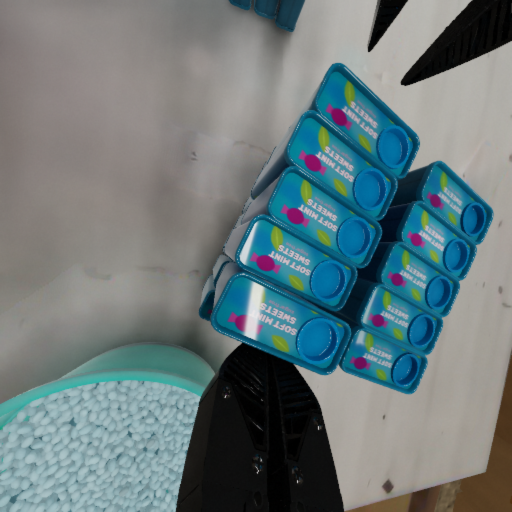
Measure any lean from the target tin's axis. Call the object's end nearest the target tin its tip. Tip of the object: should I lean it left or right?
Left.
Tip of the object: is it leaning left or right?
Right.
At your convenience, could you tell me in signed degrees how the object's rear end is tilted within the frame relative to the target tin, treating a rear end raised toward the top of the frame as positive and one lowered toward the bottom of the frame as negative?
+3°
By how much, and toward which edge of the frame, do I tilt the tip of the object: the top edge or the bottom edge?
3° toward the top edge
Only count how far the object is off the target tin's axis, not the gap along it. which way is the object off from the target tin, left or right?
right
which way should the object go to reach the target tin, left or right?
left
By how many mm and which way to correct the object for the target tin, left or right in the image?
2.5 mm left
